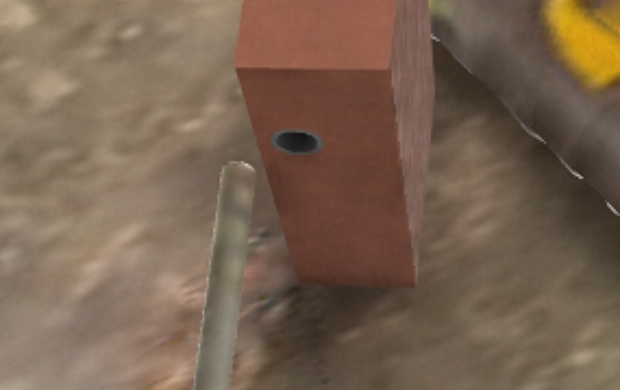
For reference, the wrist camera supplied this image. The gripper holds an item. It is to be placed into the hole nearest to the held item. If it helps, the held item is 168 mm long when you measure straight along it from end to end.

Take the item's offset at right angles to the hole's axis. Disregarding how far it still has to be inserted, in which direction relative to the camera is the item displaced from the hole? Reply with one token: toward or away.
away
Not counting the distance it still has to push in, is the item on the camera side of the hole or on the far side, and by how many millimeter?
On the far side, 5.9 mm.
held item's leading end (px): (239, 167)
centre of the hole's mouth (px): (297, 142)
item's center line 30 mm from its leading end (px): (214, 337)
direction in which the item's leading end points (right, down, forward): [0.14, -0.94, 0.32]
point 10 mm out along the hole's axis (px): (290, 198)
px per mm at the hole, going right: 6.3
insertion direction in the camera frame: [0.13, -0.94, 0.31]
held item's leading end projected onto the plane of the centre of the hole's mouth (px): (241, 153)
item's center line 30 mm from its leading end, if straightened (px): (216, 339)
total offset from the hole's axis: 10.4 mm
